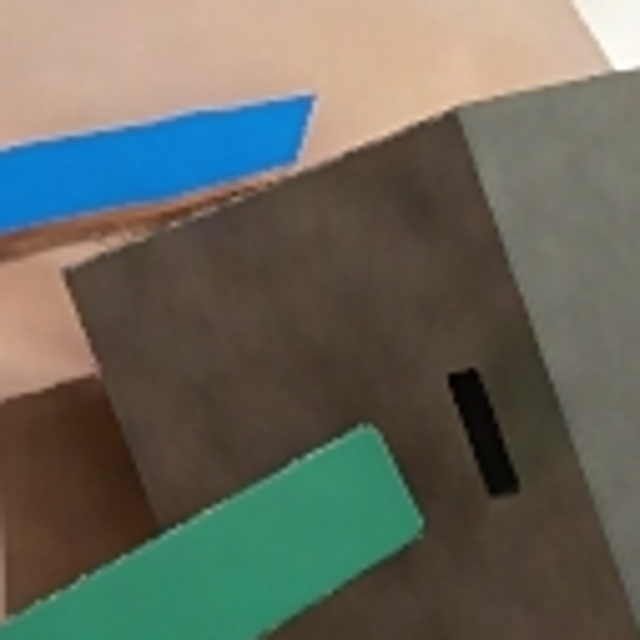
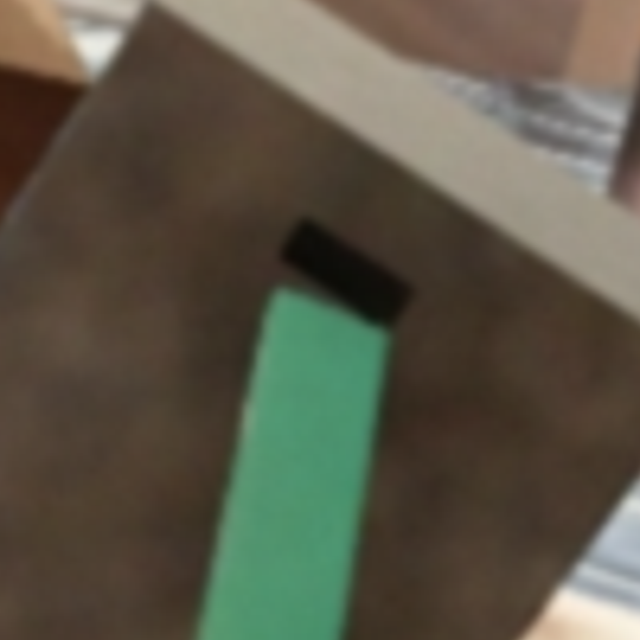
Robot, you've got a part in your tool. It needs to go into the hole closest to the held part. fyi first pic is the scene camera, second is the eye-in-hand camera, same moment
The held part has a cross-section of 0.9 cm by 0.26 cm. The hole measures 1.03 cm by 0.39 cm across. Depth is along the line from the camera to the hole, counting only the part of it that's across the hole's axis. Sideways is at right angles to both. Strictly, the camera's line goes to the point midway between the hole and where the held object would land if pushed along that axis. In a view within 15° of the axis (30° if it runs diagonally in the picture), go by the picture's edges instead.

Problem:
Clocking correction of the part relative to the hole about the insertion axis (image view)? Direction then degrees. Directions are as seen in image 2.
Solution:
CW 11 deg
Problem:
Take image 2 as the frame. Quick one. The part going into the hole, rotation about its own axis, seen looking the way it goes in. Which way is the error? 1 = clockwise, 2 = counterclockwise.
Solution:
2
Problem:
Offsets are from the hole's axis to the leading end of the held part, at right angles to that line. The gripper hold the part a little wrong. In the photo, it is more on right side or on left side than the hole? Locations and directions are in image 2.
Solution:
Left side
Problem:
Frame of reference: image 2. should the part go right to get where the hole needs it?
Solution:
yes
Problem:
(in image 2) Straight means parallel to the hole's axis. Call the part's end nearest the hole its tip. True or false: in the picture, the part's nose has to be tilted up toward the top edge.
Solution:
False
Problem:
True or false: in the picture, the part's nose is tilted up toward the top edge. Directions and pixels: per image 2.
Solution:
True
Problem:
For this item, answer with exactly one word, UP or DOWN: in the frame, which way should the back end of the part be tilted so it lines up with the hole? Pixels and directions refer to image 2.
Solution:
UP
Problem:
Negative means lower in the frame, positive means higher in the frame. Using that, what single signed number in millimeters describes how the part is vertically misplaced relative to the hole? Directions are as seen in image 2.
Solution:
-2.3 mm
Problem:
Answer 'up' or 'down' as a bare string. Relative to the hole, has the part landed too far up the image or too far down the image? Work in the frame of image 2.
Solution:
down
